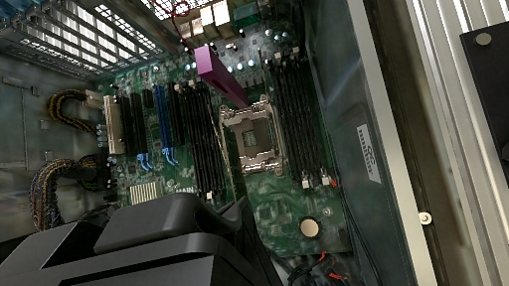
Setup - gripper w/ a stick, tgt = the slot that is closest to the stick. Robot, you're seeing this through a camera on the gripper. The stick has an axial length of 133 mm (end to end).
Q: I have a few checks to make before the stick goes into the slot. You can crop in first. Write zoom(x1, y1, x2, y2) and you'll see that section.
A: zoom(160, 50, 310, 200)
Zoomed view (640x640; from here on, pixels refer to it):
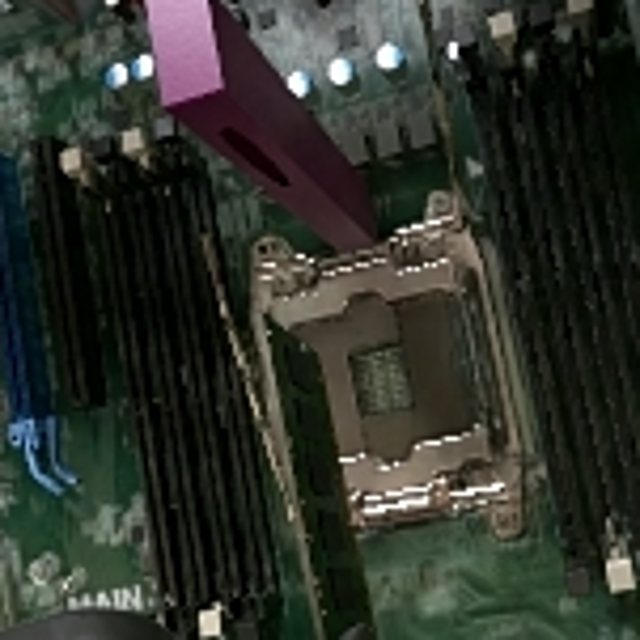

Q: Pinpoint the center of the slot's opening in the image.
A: [258, 160]

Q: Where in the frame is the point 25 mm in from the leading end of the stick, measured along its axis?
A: [313, 450]

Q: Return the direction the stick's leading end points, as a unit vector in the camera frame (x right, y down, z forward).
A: [-0.22, -0.94, 0.27]

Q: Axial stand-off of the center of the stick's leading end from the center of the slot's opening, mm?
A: 35.7 mm

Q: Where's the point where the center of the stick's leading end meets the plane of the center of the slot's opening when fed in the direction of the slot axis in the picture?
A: [260, 171]

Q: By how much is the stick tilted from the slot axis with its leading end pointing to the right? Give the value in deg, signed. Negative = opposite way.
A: -1

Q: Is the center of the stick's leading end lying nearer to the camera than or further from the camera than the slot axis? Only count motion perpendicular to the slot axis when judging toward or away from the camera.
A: Further

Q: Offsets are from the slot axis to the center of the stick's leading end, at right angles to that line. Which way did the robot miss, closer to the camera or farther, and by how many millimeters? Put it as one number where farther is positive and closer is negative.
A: +6.1 mm

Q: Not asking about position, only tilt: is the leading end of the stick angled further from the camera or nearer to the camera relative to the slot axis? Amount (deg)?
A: 10 degrees further

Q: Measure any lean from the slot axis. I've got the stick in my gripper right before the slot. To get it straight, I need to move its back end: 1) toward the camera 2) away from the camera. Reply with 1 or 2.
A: 2
